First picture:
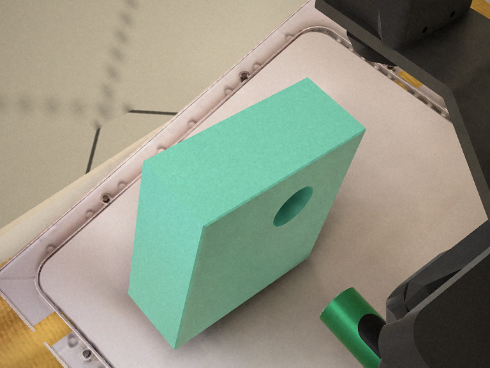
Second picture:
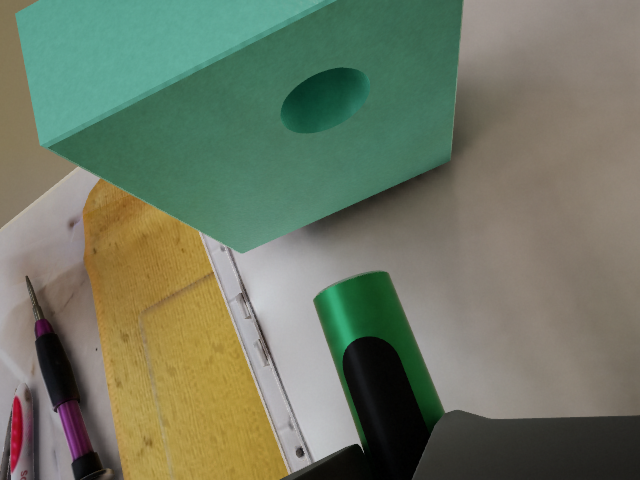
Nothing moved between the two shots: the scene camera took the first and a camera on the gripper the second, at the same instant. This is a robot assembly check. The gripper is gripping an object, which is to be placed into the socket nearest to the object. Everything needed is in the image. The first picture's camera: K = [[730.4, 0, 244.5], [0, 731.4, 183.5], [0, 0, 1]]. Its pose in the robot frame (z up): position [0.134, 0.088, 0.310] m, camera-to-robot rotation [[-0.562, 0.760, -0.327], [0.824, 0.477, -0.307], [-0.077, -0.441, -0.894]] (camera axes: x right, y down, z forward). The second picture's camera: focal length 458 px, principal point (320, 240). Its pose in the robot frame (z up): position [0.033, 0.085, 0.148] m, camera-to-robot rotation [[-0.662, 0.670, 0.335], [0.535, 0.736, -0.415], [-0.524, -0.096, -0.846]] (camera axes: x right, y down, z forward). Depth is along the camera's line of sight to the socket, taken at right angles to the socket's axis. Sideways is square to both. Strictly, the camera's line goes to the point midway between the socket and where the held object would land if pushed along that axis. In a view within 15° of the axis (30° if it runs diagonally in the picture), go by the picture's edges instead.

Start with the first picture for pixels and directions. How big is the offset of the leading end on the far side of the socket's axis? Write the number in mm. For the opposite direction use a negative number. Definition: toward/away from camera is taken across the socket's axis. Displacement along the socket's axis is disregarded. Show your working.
The first picture: leading end at (335, 302), socket at (293, 206)
The second picture: leading end at (349, 284), socket at (325, 103)
Let g be the gap along the axis, d the offset away from the first picture's camera, and s the offset to the right in the first picture
s ≈ -13.1 mm
In the first picture it looks 33.0 mm out along the axis: 0.95 g + 0.32 d + 0.01 s = 33.0
In the second picture it looks -10.2 mm across the axis (right is positive): 0.56 d + 0.83 s = -10.2
Solving: g = 34.5 mm, d = 1.2 mm
=> 1.2

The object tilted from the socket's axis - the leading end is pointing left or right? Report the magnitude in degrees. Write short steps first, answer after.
Leading end at (335, 302)
10 mm back along its center line: (355, 323)
If it were straight, that would be at (356, 323)
The difference has a component of 0.4 px left
At about 2.98 px/mm, that's 0.4 / 2.98 = 0.1 mm
Its tail end leans asin(0.1 / 10) = 1° that way, so its leading end points right
=> right, 1°
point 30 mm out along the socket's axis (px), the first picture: (352, 265)
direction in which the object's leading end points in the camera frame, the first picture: [-0.63, -0.66, 0.40]
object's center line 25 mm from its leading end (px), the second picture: (397, 412)
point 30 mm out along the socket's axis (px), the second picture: (383, 233)
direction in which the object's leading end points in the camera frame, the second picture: [-0.32, -0.89, 0.32]
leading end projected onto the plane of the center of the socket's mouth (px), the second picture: (292, 142)
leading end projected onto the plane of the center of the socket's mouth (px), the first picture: (268, 233)

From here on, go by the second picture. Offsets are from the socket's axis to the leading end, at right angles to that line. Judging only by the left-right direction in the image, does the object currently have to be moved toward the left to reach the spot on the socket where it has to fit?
No

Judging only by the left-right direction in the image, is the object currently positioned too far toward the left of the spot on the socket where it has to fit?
Yes

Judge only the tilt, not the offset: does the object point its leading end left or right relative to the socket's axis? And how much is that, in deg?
right, 1°
